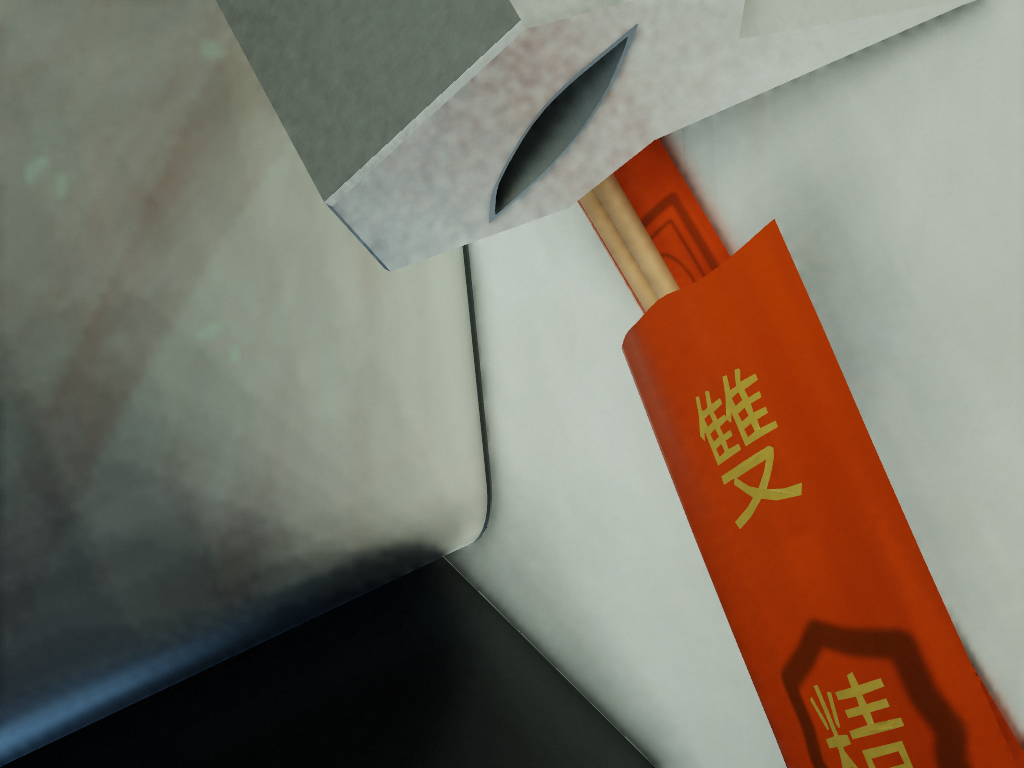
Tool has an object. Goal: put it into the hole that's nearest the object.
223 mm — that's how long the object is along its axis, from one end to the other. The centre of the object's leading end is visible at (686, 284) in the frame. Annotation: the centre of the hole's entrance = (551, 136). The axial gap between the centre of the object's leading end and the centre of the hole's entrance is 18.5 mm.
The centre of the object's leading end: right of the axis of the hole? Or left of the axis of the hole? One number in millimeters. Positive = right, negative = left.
4

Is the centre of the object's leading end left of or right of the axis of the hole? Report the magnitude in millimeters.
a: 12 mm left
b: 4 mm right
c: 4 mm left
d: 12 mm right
b

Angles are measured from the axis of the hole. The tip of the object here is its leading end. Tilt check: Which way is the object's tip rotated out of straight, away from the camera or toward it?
The tip is rotated 7° away from the camera.

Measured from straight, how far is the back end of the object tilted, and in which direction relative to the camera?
7°, toward the camera

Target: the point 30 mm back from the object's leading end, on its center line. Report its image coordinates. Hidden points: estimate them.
(816, 599)

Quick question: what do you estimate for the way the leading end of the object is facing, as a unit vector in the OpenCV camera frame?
[-0.33, -0.91, 0.27]

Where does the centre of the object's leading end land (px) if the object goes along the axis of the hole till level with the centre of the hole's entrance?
(587, 117)
